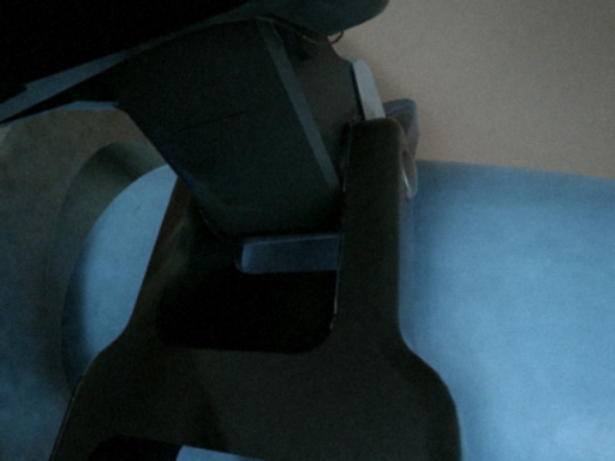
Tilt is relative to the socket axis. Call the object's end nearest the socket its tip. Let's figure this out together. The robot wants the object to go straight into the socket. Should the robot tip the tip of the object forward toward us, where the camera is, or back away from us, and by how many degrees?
Forward toward us, 24.3 degrees.
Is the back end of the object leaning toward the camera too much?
Yes
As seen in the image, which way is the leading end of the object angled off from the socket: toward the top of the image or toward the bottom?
top
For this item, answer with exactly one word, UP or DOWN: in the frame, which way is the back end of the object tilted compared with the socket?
DOWN
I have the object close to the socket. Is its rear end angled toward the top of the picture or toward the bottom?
Bottom
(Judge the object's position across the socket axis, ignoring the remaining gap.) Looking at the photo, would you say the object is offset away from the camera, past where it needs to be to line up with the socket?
No
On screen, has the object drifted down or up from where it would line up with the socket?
Down
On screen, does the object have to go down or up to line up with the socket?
Up
